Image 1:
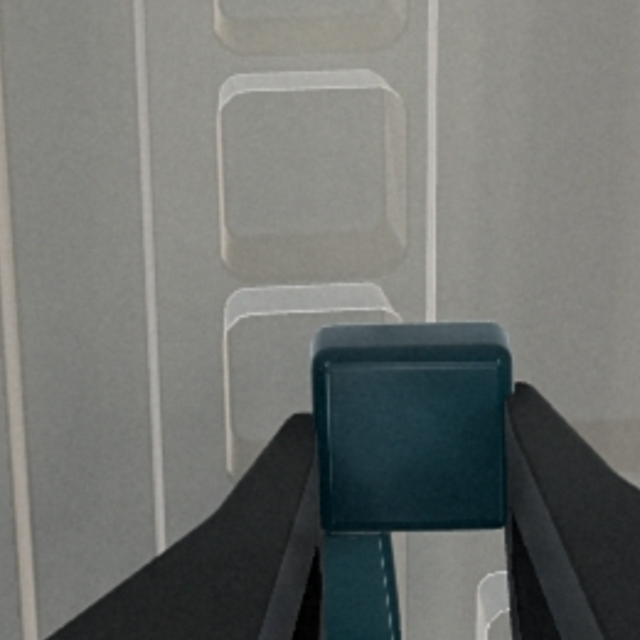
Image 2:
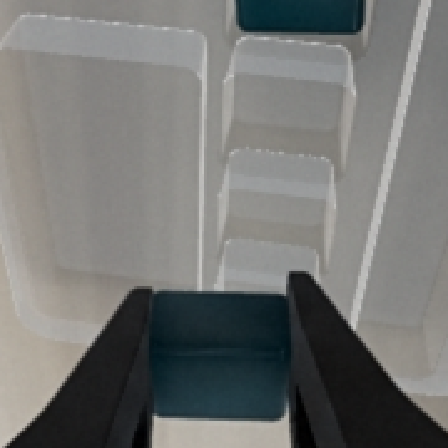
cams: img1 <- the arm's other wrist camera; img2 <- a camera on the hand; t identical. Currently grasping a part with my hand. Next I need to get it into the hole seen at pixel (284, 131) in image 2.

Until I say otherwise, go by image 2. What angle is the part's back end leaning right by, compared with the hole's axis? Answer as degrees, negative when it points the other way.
7

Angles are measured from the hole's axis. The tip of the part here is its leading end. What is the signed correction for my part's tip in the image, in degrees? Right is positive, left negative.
7°

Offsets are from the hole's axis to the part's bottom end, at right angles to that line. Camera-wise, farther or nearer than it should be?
Farther

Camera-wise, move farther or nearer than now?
Nearer

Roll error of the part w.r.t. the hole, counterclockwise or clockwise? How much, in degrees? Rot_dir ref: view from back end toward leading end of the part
Counterclockwise, 1 deg

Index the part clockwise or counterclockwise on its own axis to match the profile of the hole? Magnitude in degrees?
Clockwise, 1 deg
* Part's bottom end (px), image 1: (410, 407)
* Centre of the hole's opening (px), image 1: (316, 401)
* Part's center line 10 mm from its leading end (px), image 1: (413, 447)
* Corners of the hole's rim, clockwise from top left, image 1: (222, 316), (408, 308), (407, 483), (226, 492)
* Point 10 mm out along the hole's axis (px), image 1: (325, 436)
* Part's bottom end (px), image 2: (219, 324)
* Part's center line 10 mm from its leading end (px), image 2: (218, 390)
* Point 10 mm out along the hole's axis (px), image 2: (281, 174)
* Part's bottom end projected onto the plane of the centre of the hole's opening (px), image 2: (240, 175)
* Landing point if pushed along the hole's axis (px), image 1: (373, 305)
